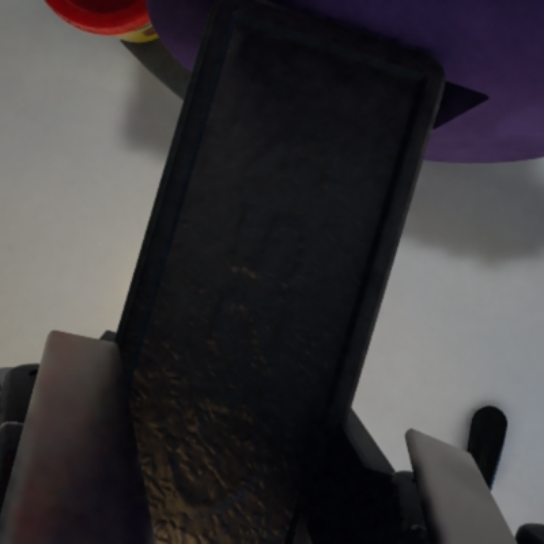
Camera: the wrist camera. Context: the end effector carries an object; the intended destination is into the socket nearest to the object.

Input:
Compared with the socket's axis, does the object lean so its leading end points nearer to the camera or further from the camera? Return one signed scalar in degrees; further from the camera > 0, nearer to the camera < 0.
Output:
0
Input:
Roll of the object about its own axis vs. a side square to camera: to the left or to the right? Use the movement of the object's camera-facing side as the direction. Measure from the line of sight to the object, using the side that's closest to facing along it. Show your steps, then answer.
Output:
Across its leading end, its midline runs from x=221, y=17 to x=415, y=82
Square to the camera, that would run from x=221, y=24 to x=420, y=77
So it's rolled about 8° to the right
Answer: right
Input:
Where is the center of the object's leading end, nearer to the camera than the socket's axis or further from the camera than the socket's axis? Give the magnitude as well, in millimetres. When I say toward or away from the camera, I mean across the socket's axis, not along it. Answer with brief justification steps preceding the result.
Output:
Leading end at x=319, y=50, socket at x=363, y=84
Gap along the axis ≈ 0.8 mm
Pushed straight in, it lands at x=321, y=46
Its miss has a component of 25.5 px nearer to the camera
Scale that way ≈ 1.83 px/mm
Offset = 25.5 / 1.83 = 13.9 mm
Answer: 13.9 mm nearer
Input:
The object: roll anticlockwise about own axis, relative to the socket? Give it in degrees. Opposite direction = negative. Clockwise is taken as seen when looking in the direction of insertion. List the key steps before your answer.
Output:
Across its leading end, its midline runs from x=221, y=17 to x=415, y=82
Matched to the socket, that would run from x=221, y=18 to x=416, y=81
So it's rolled about 1° clockwise
Answer: -1
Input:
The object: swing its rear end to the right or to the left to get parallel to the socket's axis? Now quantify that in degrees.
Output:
1° left
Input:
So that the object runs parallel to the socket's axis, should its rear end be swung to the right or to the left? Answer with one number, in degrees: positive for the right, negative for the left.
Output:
-1
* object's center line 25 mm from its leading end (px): x=289, y=156
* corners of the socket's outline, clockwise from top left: x=275, y=23, x=492, y=96, x=430, y=131, x=258, y=74
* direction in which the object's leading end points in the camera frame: [0.28, -0.96, 0.00]
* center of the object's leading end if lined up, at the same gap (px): x=362, y=87
